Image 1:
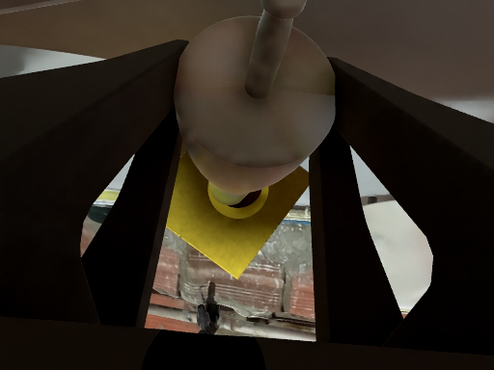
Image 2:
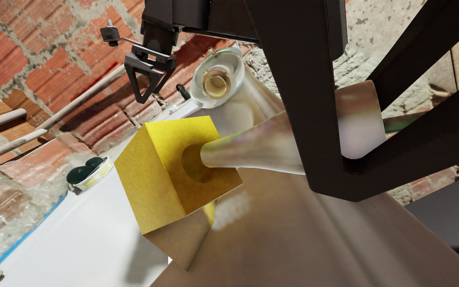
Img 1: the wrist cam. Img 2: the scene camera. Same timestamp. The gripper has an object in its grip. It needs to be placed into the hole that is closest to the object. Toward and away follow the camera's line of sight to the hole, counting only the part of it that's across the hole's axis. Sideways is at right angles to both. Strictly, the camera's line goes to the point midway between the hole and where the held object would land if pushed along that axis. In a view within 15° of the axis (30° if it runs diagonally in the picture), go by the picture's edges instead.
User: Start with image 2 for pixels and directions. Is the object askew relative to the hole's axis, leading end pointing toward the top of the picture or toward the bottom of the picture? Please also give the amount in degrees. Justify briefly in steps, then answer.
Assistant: Leading end at (208, 155)
50 mm back along its center line: (314, 137)
If it were straight, that would be at (293, 96)
The difference has a component of 47.2 px toward the bottom of the picture
At about 2.87 px/mm, that's 47.2 / 2.87 = 16.4 mm
Its rear end leans asin(16.4 / 50) = 19° that way, so its leading end points toward the top of the picture
=> 19° up

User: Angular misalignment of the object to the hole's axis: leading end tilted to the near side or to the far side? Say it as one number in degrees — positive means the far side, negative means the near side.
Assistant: -3

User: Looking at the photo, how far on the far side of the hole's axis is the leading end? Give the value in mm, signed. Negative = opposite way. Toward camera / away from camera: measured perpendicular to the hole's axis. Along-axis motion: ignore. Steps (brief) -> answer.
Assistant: Leading end at (208, 155), hole at (200, 163)
Gap along the axis ≈ 4.5 mm
Pushed straight in, it lands at (203, 158)
Its miss has a component of 4.7 px to the far side
Scale that way ≈ 1.51 px/mm
Offset = 4.7 / 1.51 = 3.1 mm
=> 3.1

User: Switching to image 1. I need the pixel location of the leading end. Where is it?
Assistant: (228, 188)

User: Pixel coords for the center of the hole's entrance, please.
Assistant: (238, 188)

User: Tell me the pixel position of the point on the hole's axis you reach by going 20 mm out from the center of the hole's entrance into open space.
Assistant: (238, 193)

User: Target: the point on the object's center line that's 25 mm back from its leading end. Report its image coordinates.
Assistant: (235, 164)

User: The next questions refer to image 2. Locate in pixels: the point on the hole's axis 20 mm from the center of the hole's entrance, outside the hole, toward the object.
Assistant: (225, 145)

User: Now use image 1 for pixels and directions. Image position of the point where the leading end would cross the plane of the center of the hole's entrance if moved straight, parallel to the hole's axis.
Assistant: (228, 187)
